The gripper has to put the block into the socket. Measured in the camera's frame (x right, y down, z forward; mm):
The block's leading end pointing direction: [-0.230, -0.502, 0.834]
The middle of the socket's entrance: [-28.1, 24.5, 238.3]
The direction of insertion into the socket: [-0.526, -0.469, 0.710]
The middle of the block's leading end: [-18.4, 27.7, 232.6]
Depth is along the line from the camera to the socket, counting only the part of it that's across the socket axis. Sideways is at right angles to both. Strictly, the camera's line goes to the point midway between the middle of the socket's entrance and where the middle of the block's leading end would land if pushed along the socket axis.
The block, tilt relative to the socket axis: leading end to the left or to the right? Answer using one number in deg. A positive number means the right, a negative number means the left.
15
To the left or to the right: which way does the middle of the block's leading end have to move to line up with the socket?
Left
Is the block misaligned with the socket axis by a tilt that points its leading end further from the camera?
Yes
